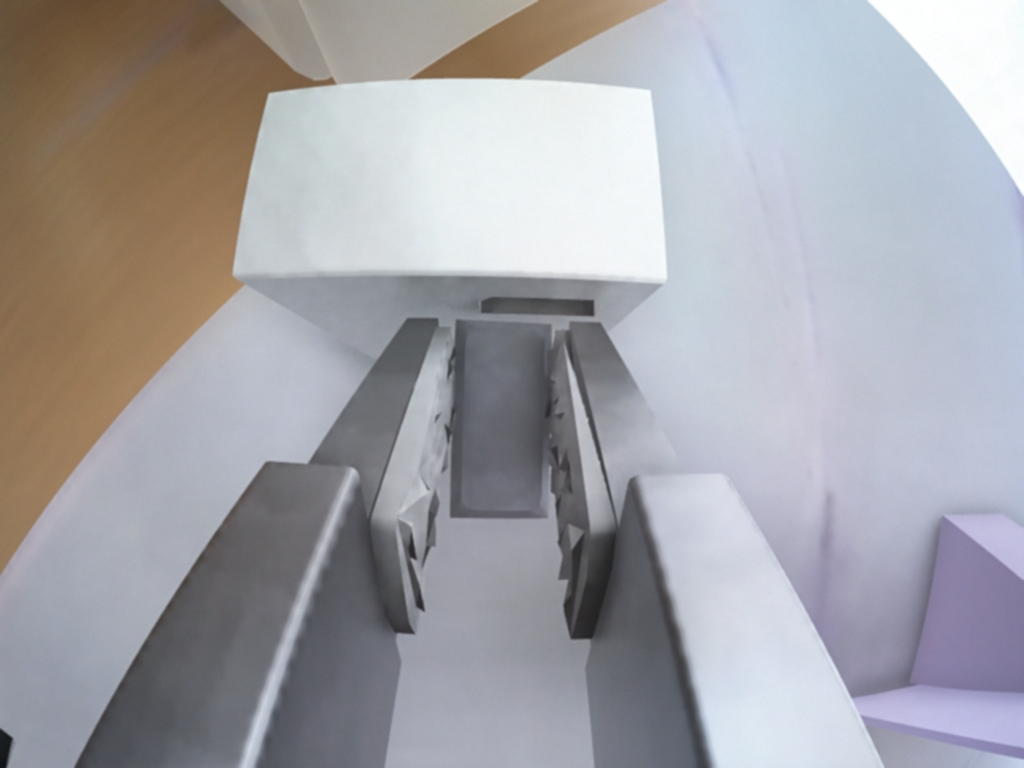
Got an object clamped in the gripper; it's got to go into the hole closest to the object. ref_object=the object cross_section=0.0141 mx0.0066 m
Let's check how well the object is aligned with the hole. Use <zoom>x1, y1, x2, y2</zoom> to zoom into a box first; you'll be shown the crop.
<zoom>270, 200, 650, 580</zoom>
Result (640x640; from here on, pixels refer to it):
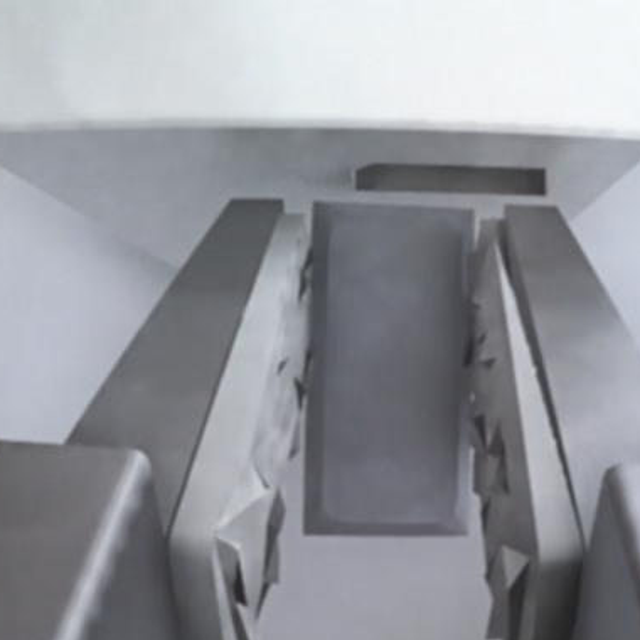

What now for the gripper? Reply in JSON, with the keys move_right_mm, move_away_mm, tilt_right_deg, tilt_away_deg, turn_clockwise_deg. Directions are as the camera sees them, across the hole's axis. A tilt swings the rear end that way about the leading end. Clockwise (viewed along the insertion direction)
{"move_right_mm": 5.4, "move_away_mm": -2.2, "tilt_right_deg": 0, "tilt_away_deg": 1, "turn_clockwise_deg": -6}

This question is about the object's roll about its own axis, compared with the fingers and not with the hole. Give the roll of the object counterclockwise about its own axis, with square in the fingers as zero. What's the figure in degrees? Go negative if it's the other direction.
-7.4

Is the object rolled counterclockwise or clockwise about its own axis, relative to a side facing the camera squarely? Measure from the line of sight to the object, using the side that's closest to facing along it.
Clockwise

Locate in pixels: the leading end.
(392, 208)

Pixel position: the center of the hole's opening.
(456, 180)

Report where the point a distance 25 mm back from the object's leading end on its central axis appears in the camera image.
(386, 495)

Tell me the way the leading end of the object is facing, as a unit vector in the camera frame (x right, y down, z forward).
[0.02, -0.99, 0.10]

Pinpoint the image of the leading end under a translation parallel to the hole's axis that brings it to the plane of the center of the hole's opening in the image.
(393, 185)
